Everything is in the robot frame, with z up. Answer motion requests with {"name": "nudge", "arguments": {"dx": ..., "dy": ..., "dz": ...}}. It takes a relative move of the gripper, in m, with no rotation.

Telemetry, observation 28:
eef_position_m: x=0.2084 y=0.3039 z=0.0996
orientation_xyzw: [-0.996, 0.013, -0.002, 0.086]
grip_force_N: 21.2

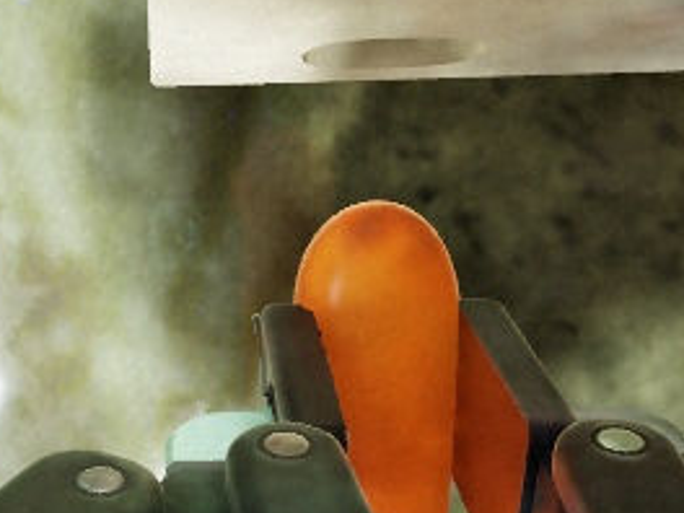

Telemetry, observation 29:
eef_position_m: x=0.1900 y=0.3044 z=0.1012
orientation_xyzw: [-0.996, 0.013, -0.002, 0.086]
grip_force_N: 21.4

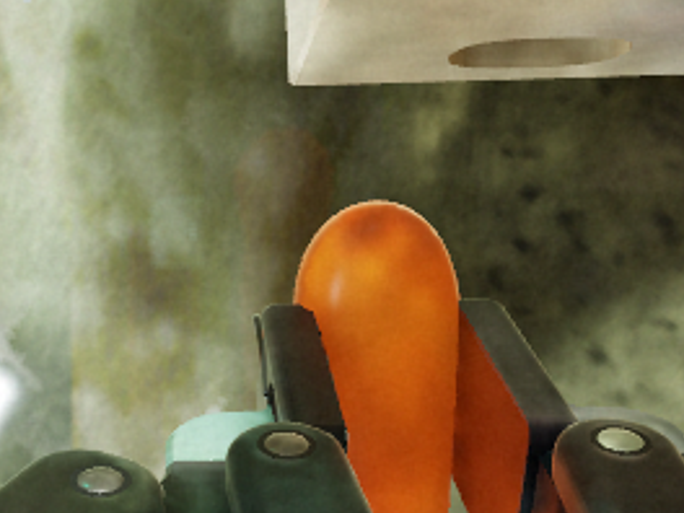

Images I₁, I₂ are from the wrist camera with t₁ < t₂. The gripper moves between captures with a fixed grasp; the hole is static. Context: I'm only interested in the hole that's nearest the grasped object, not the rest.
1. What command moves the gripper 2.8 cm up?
{"name": "nudge", "arguments": {"dx": 0.0000, "dy": 0.0000, "dz": 0.0280}}

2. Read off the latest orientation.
[-0.996, 0.013, -0.002, 0.086]
